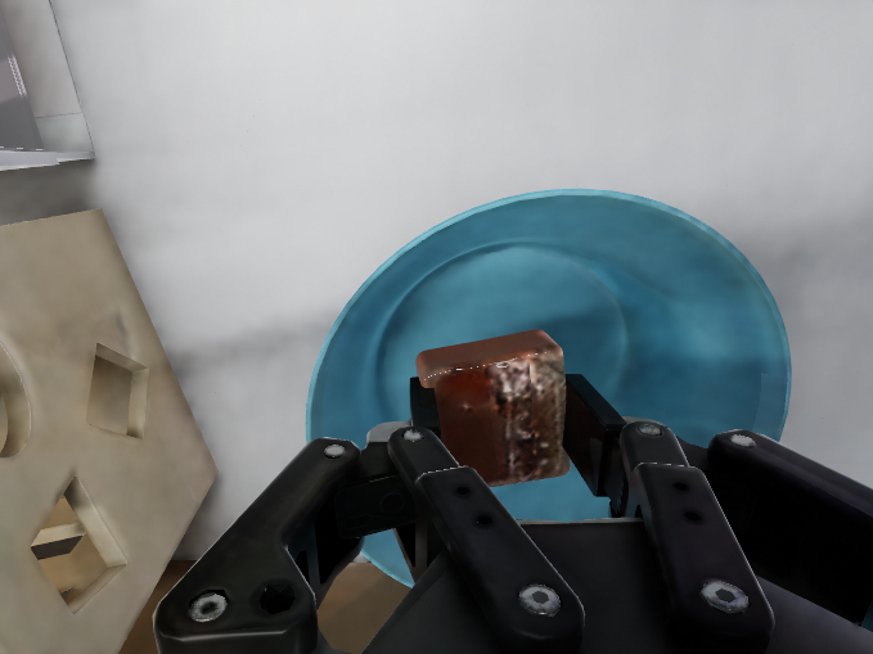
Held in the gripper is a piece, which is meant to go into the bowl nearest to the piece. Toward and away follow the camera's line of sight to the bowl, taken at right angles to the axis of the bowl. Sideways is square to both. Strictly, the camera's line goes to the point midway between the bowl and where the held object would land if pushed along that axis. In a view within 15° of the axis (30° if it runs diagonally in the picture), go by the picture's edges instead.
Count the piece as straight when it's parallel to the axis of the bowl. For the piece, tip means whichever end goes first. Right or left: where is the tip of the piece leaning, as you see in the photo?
left
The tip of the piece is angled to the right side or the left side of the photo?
It is angled to the left side.
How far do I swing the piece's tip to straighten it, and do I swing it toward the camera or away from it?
3°, toward the camera
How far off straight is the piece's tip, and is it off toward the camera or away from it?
3°, away from the camera
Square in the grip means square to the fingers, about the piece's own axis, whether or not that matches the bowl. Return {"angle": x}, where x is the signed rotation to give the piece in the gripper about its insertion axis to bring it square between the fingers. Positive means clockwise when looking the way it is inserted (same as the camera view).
{"angle": 9}
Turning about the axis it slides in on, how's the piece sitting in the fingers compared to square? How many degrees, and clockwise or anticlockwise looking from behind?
9 degrees anticlockwise
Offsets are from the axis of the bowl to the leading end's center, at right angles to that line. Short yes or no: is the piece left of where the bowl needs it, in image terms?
Yes
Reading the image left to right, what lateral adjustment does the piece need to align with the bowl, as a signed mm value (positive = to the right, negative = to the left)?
+13.0 mm
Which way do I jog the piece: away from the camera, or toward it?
away
